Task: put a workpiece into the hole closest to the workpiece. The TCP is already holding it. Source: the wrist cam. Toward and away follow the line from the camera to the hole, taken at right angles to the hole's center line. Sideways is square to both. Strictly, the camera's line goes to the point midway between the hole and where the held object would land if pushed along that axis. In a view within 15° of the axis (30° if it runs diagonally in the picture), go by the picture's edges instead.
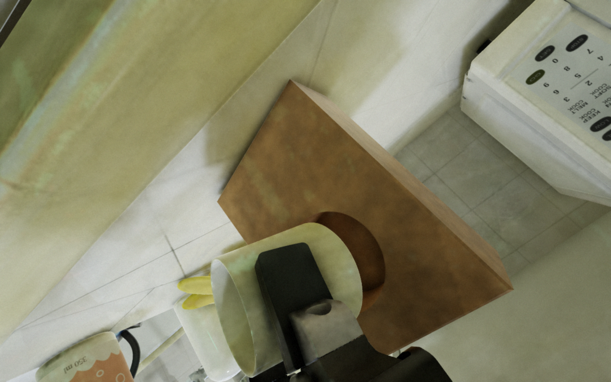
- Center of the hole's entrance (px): [329, 264]
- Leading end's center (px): [321, 272]
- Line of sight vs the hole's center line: 35°
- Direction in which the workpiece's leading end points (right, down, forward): [0.79, -0.19, 0.58]
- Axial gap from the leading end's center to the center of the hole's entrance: 11 mm
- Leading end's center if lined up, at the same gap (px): [320, 272]
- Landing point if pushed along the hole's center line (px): [330, 264]
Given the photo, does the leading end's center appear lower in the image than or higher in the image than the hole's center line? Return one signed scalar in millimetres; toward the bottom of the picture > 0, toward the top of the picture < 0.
+1
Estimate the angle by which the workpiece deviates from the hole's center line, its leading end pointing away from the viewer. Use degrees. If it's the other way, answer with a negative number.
-19
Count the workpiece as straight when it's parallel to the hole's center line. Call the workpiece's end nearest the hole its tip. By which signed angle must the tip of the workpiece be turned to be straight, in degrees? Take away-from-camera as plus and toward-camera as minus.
+19°
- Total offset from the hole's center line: 1 mm
